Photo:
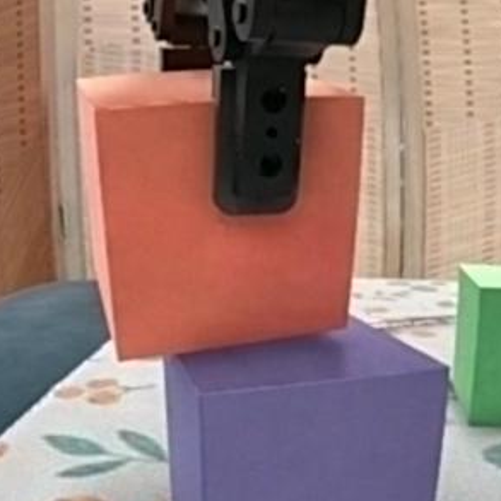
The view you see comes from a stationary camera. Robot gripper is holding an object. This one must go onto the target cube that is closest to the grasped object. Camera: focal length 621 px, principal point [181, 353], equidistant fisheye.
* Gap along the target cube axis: 12.5 mm
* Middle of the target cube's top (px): [290, 344]

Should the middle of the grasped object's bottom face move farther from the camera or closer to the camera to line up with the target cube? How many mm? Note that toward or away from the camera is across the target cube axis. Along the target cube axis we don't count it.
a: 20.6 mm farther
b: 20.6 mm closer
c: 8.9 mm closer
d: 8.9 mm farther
b

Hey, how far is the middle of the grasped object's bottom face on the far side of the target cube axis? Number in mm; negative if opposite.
20.6

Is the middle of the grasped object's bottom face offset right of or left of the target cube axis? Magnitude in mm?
Left, 26.1 mm

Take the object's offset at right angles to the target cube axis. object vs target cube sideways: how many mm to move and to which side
26.1 mm, right
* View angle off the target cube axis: 74.6°

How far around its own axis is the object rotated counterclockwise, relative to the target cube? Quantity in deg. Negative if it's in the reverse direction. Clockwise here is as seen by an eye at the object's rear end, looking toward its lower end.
2.6
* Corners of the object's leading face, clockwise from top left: [94, 265], [271, 244], [348, 329], [118, 363]
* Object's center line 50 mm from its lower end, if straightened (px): [201, 143]

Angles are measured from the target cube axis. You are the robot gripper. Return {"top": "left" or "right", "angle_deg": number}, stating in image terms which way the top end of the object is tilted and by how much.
{"top": "right", "angle_deg": 1.9}

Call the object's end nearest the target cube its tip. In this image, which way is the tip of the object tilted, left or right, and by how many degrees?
Left, 1.9 degrees

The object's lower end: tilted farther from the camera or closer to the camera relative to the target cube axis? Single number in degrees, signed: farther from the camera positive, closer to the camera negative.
15.9

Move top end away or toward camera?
away
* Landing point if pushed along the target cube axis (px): [209, 329]
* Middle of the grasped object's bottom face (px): [208, 293]

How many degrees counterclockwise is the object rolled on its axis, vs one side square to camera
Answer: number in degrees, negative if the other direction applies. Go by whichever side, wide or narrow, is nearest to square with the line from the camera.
14.1
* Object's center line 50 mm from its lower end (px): [204, 146]
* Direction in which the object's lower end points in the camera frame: [0.04, 0.85, 0.53]
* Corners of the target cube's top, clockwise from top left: [159, 327], [349, 312], [452, 366], [196, 393]
